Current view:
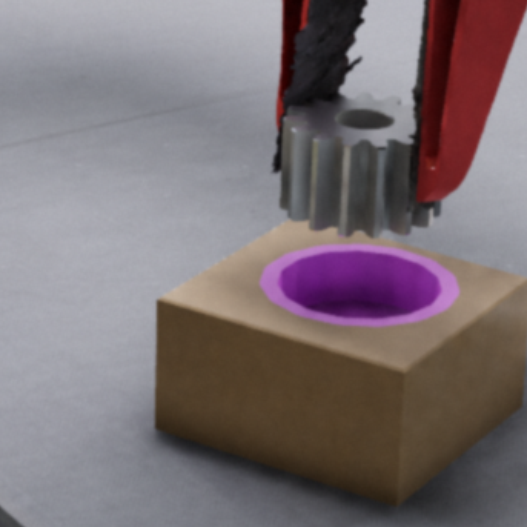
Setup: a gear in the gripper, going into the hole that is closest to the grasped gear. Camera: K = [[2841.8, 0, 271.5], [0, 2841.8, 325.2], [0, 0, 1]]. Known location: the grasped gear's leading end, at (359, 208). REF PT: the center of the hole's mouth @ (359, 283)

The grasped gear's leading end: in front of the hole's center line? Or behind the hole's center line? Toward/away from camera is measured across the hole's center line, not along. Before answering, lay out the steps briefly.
Bottom at (359, 208), hole at (359, 283)
Gap along the axis ≈ 24.9 mm
Pushed straight in, it lands at (355, 294)
Its miss has a component of 10.9 px toward the viewer
Scale that way ≈ 1.54 px/mm
Offset = 10.9 / 1.54 = 7.1 mm
=> in front
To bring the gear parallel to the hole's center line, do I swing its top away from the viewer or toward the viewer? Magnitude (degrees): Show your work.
If it were straight, the gear would be seen about 67° from end-on
It's seen about 68° from end-on
Its top leans 68 - 67 = 1° away from the viewer, so its bottom points toward the viewer
=> toward, 1°
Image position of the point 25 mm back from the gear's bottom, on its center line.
(364, 119)
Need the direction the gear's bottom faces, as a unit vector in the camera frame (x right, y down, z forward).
[-0.04, 0.91, 0.41]
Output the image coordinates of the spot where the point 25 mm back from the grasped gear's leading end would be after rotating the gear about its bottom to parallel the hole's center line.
(364, 119)
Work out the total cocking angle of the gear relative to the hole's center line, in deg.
1°
